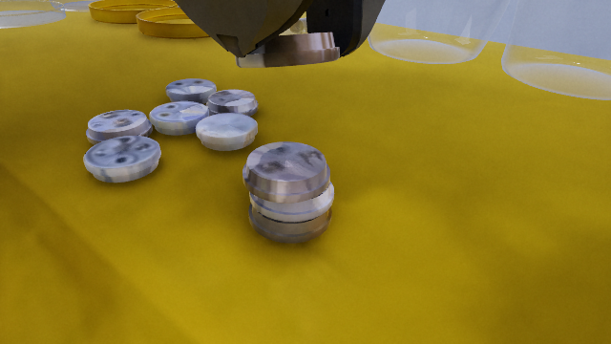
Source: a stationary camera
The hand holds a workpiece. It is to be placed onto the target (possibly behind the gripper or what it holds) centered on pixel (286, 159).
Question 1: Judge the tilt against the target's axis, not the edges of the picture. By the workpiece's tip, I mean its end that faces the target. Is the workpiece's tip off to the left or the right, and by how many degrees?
The right, 5°
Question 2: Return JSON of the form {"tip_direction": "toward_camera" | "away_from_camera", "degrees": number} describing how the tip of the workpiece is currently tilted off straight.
{"tip_direction": "toward_camera", "degrees": 13}
